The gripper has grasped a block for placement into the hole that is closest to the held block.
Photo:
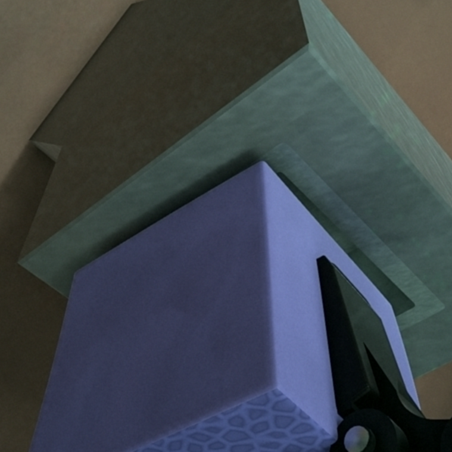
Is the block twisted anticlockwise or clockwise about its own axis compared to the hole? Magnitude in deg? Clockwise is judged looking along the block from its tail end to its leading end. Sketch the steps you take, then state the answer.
Across its leading end, its midline runs from (150, 333) to (333, 237)
Matched to the hole, that would run from (154, 337) to (328, 232)
So it's rolled about 4° clockwise
Final answer: Clockwise, 4°

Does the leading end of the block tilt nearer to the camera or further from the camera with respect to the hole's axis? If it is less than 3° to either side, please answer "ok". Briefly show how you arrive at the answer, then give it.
Leading end at (236, 288)
30 mm back along its center line: (236, 386)
If it were straight, that would be at (237, 385)
The difference has a component of 1.3 px further from the camera
At about 2.79 px/mm, that's 1.3 / 2.79 = 0.5 mm
Its tail end leans asin(0.5 / 30) = 1° that way, so its leading end points nearer to the camera
Final answer: ok

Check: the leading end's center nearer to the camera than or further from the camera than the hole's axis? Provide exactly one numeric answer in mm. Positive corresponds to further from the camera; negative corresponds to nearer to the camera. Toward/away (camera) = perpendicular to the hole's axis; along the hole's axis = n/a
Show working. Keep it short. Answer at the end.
Leading end at (236, 288), hole at (263, 296)
Gap along the axis ≈ 7.3 mm
Pushed straight in, it lands at (235, 268)
Its miss has a component of 28.8 px nearer to the camera
Scale that way ≈ 2.57 px/mm
Offset = 28.8 / 2.57 = 11.2 mm
Final answer: -11.2
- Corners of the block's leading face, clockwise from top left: (72, 270), (262, 157), (393, 305), (216, 387)
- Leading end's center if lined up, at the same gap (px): (264, 316)
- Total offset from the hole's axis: 13.3 mm
